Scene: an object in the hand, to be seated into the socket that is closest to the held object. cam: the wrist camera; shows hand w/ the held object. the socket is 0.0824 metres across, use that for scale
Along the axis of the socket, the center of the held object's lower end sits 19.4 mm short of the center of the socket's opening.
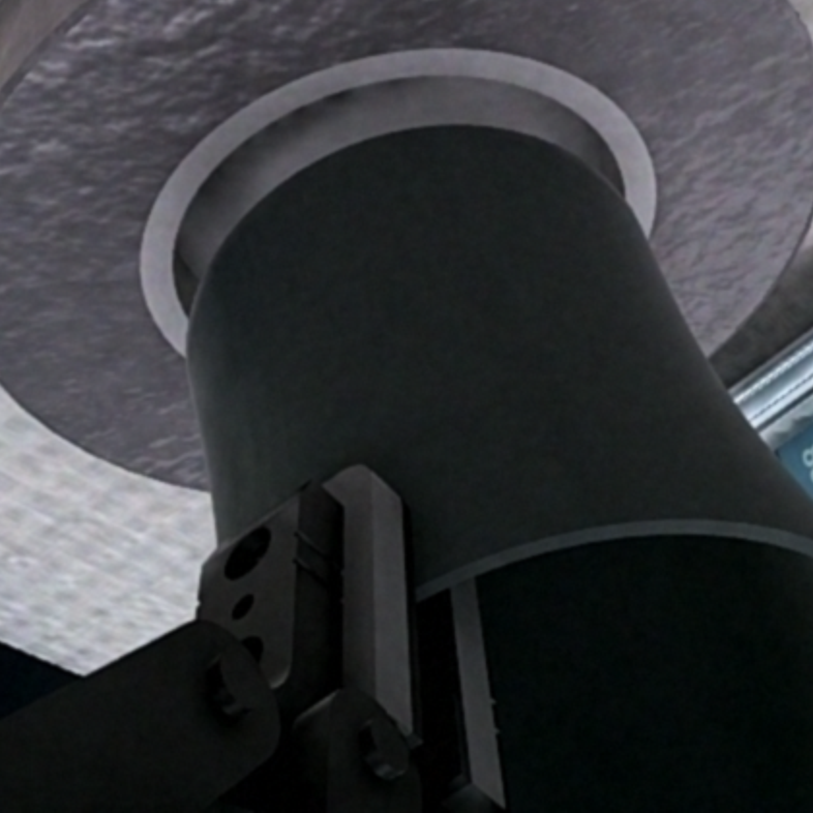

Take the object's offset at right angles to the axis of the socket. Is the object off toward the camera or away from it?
toward
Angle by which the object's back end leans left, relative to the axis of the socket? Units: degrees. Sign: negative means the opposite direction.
-4
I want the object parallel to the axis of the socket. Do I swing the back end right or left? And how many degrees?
Left, 4°
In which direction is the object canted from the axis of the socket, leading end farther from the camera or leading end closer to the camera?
Farther
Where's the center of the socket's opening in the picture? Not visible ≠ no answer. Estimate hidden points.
(402, 249)
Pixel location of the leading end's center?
(422, 328)
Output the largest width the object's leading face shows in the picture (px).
470 px
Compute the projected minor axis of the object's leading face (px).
370 px
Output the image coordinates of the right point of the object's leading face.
(646, 261)
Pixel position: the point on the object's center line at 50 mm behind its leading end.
(500, 530)
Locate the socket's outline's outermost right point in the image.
(625, 194)
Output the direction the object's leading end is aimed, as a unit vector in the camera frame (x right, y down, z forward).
[-0.19, -0.51, 0.84]
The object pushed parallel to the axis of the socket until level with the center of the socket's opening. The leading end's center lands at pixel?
(402, 245)
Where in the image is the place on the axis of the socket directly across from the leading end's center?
(423, 332)
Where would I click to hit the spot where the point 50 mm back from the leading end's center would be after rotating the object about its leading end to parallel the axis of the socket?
(487, 585)
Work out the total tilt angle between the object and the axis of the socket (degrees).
14°
